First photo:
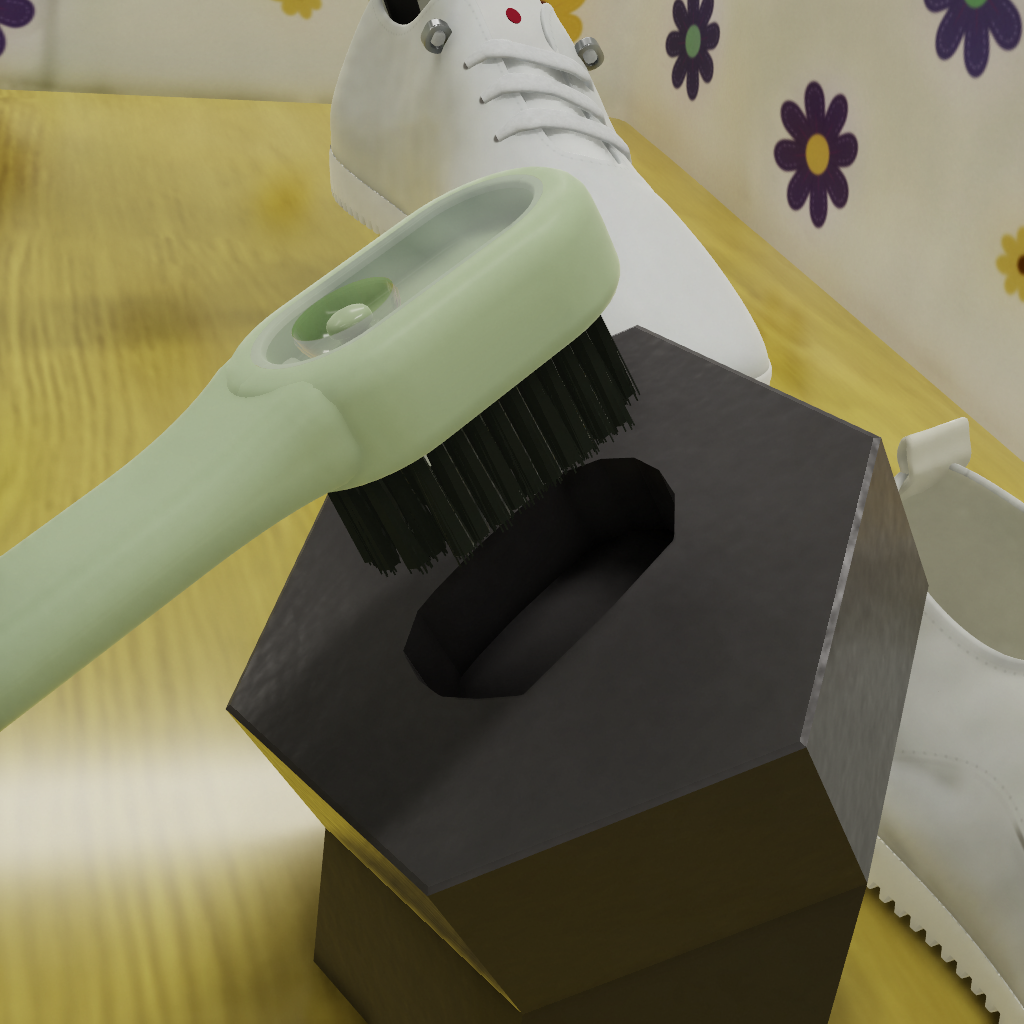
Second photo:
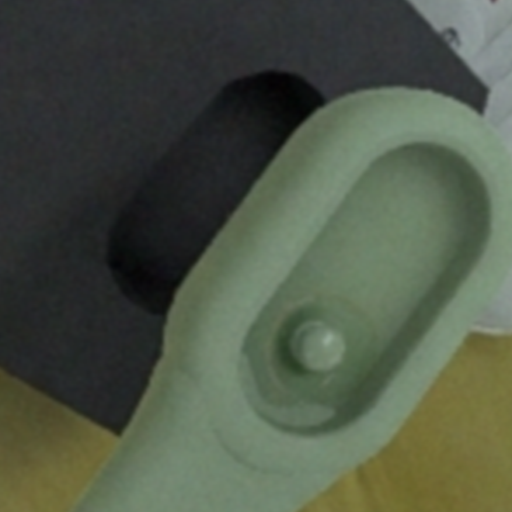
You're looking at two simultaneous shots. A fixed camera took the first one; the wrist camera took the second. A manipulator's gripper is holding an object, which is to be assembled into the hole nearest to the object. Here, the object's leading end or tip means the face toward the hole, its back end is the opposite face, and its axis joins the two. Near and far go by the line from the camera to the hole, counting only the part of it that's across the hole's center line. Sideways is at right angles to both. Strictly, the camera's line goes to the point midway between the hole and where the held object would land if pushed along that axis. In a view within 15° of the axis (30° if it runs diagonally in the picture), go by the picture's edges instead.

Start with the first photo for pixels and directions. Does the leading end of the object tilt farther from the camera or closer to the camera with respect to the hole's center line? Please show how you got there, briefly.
If it were straight, the object would be seen about 49° from end-on
It's seen about 62° from end-on
Its back end leans 62 - 49 = 13° farther from the camera, so its leading end points closer to the camera
Answer: closer

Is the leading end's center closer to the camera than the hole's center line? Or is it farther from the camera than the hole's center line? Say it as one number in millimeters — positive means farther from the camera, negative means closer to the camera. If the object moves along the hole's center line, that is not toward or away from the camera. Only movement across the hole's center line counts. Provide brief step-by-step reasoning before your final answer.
The first photo: leading end at (506, 477), hole at (543, 574)
The second photo: leading end at (294, 253), hole at (227, 198)
Let g be the gap along the axis, d the offset away from the first photo's camera, and s the offset to the right in the first photo
s ≈ 2.6 mm
In the first photo it looks 17.1 mm out along the axis: 0.71 g + 0.71 d = 17.1
In the second photo it looks 15.8 mm out along the axis: 0.44 g - 0.87 d + 0.23 s = 15.8
Solving: g = 27.6 mm, d = -3.5 mm
Answer: -3.5
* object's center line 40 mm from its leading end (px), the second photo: (366, 291)
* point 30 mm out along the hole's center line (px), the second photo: (278, 249)
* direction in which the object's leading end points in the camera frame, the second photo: [-0.35, -0.20, 0.92]
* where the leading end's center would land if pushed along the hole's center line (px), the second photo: (245, 206)
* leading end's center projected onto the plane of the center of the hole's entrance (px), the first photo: (563, 580)
